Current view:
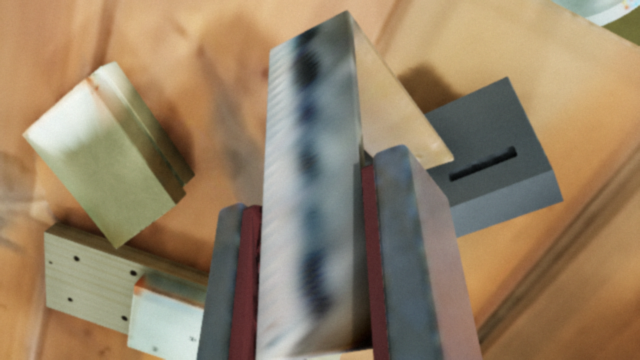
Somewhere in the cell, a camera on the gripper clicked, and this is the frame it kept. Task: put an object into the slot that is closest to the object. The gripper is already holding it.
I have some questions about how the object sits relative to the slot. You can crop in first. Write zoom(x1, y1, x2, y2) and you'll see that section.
zoom(290, 0, 590, 300)
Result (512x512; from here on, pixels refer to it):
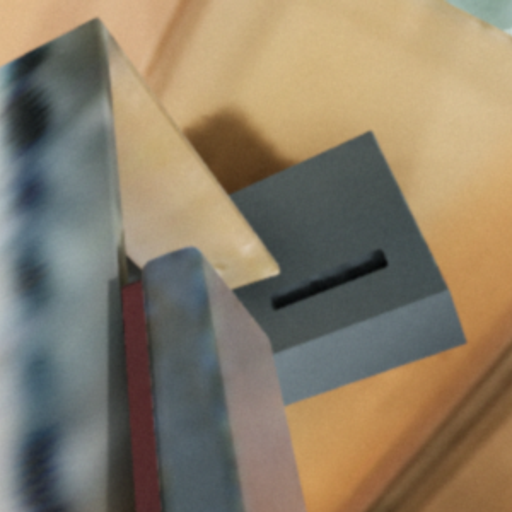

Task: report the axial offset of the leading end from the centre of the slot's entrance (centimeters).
0.59

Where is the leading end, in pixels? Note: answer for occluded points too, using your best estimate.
(227,286)

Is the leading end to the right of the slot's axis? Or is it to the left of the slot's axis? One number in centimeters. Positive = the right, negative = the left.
-1.45

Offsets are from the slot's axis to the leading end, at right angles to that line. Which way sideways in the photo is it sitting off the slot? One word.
left

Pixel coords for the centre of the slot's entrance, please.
(326,280)

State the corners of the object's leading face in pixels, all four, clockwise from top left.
(176,297), (278,264), (281,274), (178,307)

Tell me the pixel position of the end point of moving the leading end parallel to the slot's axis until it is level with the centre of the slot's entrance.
(238,301)

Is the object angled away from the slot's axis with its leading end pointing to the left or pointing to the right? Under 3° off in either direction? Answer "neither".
neither

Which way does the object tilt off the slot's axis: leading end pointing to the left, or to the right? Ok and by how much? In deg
1.0° right

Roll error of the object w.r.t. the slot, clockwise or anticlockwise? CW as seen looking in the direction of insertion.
Clockwise

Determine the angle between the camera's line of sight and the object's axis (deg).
35.8

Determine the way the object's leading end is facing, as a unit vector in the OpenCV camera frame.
[0.53, 0.44, 0.73]

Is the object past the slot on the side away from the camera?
Yes

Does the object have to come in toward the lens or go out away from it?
in

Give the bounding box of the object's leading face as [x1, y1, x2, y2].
[176, 264, 281, 307]

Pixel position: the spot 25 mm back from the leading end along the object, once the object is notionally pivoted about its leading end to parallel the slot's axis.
(169,211)
